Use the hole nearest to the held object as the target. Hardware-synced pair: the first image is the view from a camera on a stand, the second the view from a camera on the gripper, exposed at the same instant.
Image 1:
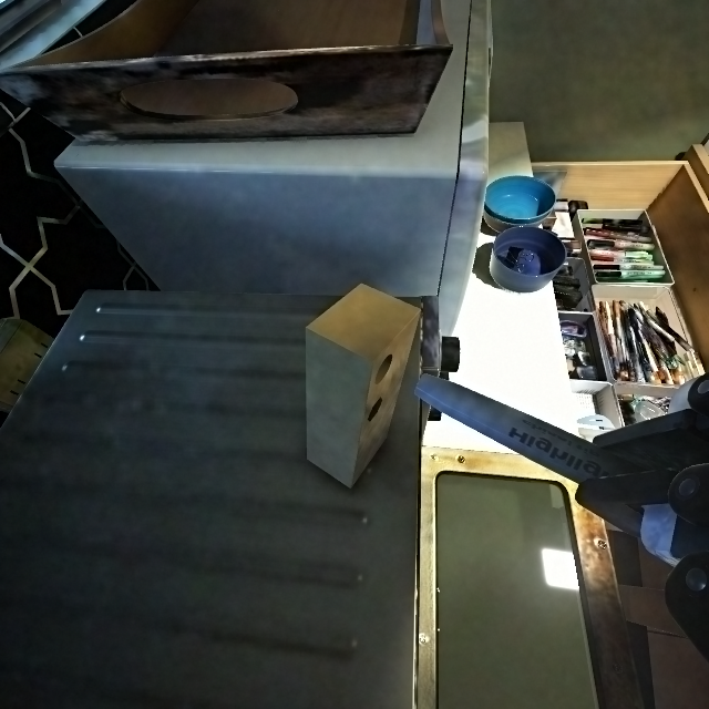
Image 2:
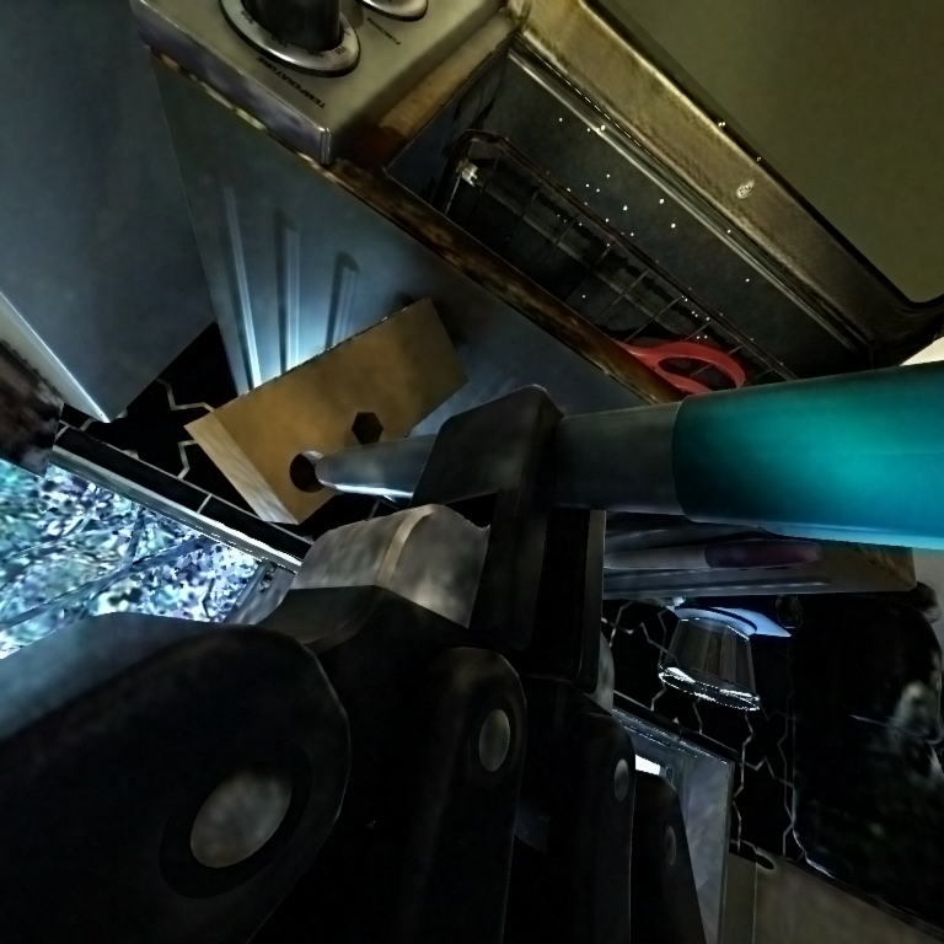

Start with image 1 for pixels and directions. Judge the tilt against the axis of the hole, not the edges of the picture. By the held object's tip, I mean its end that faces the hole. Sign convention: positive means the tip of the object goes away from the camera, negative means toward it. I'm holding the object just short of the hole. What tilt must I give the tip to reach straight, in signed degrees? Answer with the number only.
-1.9
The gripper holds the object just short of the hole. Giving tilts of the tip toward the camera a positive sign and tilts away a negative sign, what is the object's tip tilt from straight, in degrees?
-1.9°
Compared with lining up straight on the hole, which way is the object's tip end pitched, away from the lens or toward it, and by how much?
Away from the lens, 1.9°
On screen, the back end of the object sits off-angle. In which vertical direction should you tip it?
Down
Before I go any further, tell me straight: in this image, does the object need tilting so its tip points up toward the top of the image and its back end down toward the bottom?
Yes
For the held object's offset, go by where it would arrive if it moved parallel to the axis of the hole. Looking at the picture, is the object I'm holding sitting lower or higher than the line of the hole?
higher
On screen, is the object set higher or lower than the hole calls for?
higher
